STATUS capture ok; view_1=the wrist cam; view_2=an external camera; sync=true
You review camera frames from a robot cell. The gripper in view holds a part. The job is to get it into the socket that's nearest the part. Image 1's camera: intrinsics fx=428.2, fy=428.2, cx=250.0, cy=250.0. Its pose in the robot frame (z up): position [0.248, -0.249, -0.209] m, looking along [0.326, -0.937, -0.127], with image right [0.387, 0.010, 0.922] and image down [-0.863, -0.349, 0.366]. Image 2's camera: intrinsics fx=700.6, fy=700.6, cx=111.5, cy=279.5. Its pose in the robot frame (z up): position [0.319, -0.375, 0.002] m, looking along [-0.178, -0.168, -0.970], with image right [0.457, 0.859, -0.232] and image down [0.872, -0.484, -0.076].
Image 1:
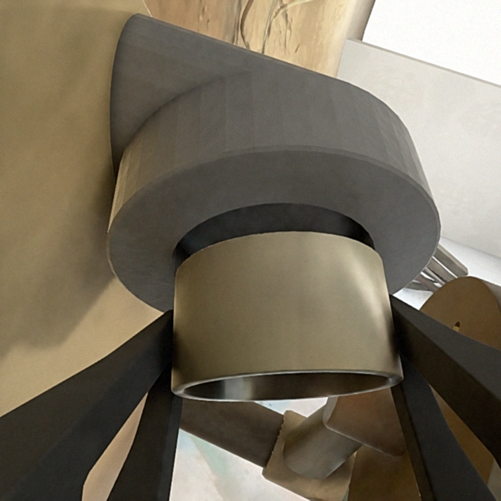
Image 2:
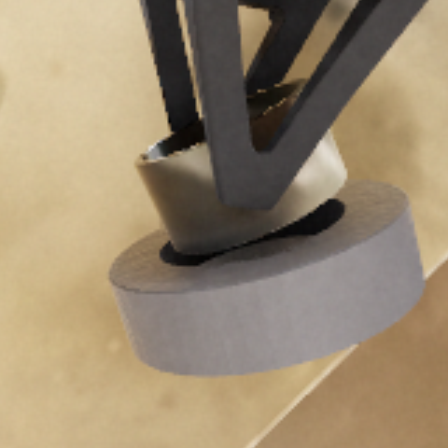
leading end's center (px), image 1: (277, 277)
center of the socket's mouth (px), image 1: (272, 267)
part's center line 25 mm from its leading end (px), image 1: (284, 370)
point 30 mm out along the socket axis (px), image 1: (280, 370)
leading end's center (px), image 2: (257, 210)
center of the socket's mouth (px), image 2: (249, 229)
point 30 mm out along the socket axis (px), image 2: (224, 135)
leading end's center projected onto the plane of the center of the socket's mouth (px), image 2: (261, 226)
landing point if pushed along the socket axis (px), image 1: (276, 260)
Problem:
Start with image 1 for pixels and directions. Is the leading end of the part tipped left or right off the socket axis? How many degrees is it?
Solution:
right, 1 degree
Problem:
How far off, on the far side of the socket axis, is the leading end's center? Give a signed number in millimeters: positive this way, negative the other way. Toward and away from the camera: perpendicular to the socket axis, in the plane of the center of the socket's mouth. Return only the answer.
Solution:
-3.6
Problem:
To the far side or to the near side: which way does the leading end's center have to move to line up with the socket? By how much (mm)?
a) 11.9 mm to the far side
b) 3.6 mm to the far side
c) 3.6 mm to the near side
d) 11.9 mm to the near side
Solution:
b
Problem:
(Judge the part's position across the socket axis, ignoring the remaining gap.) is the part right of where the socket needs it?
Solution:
yes
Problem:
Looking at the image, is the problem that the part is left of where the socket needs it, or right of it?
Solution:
It's right of it.
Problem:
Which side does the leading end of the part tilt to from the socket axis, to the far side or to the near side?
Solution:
near side
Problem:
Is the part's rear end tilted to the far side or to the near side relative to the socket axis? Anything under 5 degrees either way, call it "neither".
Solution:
far side
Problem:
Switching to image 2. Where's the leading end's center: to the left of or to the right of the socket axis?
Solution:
right
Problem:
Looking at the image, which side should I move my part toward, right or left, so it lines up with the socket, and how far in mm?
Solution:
Left, 3.8 mm
